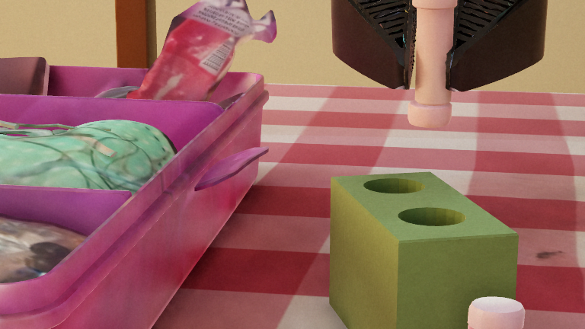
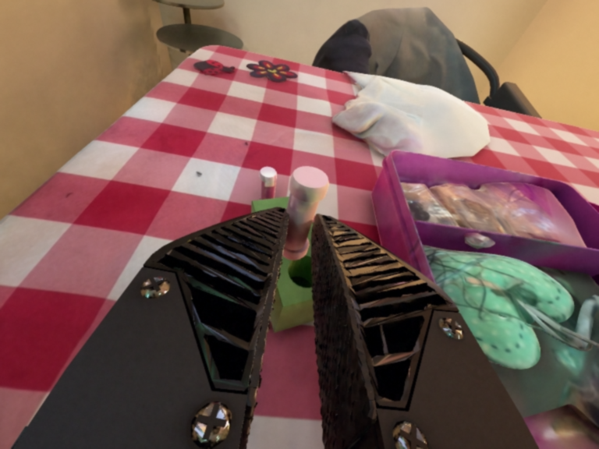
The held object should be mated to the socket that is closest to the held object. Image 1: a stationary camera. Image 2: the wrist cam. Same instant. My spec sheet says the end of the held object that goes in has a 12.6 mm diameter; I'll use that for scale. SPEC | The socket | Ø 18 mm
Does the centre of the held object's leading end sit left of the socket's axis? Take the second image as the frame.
Yes
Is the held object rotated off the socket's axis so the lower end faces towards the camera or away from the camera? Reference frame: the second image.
Towards
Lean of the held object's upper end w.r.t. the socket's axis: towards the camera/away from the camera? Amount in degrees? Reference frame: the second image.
Away, 3 degrees
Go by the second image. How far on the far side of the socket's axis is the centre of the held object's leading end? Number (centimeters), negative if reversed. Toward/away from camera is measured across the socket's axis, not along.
-0.33
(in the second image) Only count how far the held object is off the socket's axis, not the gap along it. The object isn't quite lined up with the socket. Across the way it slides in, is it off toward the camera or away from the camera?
toward
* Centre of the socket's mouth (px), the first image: (394,185)
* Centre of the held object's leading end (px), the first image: (429,122)
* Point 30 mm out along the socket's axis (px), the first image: (396,84)
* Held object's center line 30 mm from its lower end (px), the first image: (432,19)
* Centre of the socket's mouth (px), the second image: (305,270)
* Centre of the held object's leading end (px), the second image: (292,249)
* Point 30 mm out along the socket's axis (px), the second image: (320,236)
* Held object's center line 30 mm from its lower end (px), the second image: (306,198)
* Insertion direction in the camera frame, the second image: [-0.18, 0.62, 0.76]
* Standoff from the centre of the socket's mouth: 1.90 cm
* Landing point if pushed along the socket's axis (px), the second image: (286,270)
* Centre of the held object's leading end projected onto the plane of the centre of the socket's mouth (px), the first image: (427,186)
